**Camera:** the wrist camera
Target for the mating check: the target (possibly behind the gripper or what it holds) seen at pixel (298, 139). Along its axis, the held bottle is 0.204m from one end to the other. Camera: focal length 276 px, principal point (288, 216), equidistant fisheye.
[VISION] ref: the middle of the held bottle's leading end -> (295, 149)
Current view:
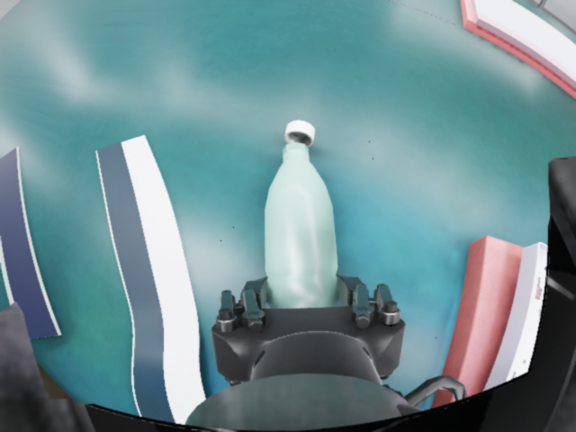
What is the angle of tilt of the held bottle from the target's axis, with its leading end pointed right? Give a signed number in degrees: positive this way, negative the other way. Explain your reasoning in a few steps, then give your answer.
Leading end at (295, 149)
50 mm back along its center line: (298, 195)
If it were straight, that would be at (285, 195)
The difference has a component of 12.0 px right
At about 1.11 px/mm, that's 12.0 / 1.11 = 10.8 mm
Its tail end leans asin(10.8 / 50) = 12° that way, so its leading end points left
=> -12

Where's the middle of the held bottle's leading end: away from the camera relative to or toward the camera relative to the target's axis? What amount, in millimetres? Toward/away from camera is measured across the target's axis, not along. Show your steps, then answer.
Leading end at (295, 149), target at (298, 139)
Gap along the axis ≈ 17.9 mm
Pushed straight in, it lands at (298, 135)
Its miss has a component of 4.6 px toward the camera
Scale that way ≈ 0.55 px/mm
Offset = 4.6 / 0.55 = 8.4 mm
=> toward, 8.4 mm

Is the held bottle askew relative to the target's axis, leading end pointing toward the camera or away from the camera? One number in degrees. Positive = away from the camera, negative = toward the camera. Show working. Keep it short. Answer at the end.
If it were straight, the held bottle would be seen about 57° from end-on
It's seen about 56° from end-on
Its tail end leans 57 - 56 = 1° toward the camera, so its leading end points away from the camera
=> 1
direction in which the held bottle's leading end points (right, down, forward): [-0.03, -0.94, 0.34]
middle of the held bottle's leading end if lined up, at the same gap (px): (295, 154)
